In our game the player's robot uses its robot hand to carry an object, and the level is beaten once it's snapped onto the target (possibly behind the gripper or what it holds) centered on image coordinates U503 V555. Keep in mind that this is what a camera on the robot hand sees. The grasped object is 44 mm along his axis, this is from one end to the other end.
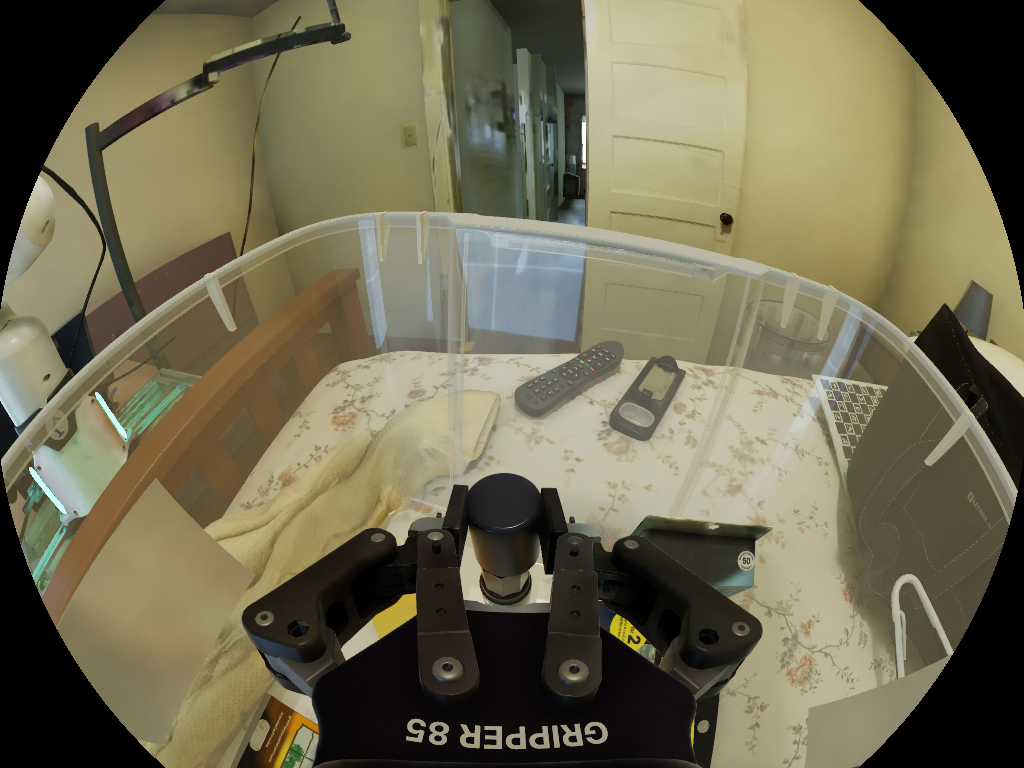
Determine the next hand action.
Tilt the object's back end 4° nearer to the camera, pivoting on its leading end. Shift the object 2.3 mm to the left. Then slide it straight on.

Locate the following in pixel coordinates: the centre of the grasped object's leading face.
[507, 548]

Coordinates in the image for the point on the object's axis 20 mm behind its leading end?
[505, 528]

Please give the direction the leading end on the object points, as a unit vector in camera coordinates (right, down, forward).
[0.03, 0.82, 0.56]

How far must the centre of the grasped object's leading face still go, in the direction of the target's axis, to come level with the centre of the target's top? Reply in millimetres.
12.7 mm

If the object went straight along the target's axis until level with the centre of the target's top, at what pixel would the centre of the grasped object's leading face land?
[507, 557]

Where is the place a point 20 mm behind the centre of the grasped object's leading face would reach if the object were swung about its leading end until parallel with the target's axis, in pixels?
[505, 530]
